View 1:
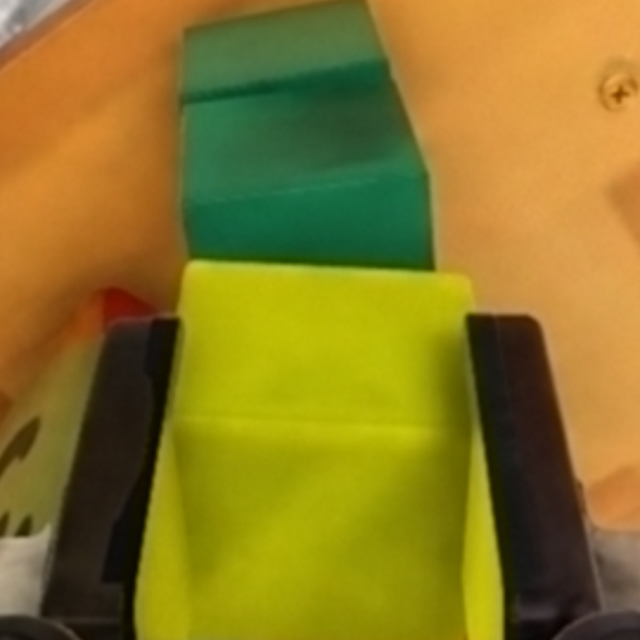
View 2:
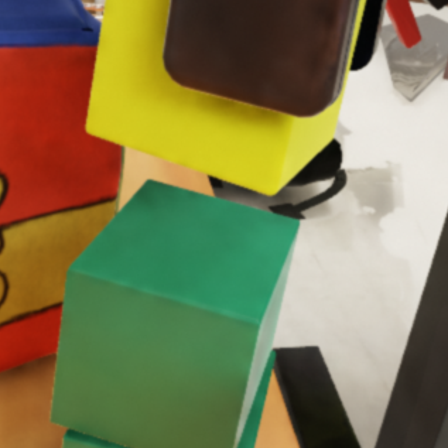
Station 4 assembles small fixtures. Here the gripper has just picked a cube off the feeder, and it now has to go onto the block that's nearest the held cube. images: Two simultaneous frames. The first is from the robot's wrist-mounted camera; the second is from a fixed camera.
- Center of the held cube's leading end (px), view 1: [322, 379]
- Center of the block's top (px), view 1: [317, 294]
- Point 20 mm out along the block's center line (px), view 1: [331, 391]
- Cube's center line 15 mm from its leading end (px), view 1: [321, 469]
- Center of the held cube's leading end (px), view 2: [220, 138]
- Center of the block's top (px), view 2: [196, 239]
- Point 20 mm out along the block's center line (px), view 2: [217, 128]
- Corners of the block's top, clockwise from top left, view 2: [147, 175], [302, 219], [261, 324], [64, 265]
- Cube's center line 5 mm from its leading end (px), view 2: [226, 107]
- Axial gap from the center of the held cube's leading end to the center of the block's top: 18.2 mm
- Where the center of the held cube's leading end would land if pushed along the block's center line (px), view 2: [201, 238]
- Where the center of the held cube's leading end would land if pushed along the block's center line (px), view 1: [310, 291]

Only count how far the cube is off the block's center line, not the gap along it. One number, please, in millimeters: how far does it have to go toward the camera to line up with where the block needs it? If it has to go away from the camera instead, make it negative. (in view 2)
+0.7 mm

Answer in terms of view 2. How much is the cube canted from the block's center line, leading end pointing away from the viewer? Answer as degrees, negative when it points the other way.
-5

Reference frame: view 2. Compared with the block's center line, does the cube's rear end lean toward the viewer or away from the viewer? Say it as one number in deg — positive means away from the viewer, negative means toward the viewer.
5

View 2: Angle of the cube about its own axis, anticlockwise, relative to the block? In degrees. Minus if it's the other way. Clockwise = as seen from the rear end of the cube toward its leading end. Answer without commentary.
-8

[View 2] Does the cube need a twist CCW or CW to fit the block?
It needs an 8° twist CCW.

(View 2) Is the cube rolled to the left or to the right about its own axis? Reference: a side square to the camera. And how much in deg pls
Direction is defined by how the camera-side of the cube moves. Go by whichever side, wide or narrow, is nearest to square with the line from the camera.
21 deg left
